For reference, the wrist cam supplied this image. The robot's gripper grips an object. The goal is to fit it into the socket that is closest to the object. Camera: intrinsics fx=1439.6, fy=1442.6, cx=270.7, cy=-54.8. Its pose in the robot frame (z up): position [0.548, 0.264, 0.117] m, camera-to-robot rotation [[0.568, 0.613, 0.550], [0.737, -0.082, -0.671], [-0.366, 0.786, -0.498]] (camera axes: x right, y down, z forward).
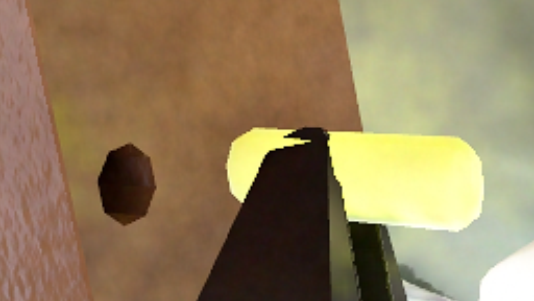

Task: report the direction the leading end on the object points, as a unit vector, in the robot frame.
[-0.04, -1.00, -0.01]
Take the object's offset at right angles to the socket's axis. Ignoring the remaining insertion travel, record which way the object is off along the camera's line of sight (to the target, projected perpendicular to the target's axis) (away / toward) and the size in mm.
Away, 0.6 mm
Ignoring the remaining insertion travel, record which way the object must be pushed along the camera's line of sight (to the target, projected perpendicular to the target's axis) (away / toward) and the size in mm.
Toward, 0.6 mm
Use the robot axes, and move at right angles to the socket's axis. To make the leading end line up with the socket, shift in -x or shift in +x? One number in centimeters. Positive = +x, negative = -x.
0.07
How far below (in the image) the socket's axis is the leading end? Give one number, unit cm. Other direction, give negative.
-0.25
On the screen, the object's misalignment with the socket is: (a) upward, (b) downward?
(a) upward
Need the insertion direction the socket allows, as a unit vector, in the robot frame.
[-0.04, -1.00, 0.00]
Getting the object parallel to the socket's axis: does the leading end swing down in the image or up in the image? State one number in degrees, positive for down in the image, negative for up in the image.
0
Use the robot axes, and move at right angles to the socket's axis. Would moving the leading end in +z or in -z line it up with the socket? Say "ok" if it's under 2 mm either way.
+z
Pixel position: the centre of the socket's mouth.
(127, 184)
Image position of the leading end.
(242, 168)
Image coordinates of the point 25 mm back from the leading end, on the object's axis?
(433, 180)
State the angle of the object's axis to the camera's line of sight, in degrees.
48 degrees
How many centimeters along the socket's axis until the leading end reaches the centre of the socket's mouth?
1.72 cm
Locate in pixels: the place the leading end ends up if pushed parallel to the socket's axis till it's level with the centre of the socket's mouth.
(132, 162)
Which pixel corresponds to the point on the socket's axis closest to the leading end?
(237, 192)
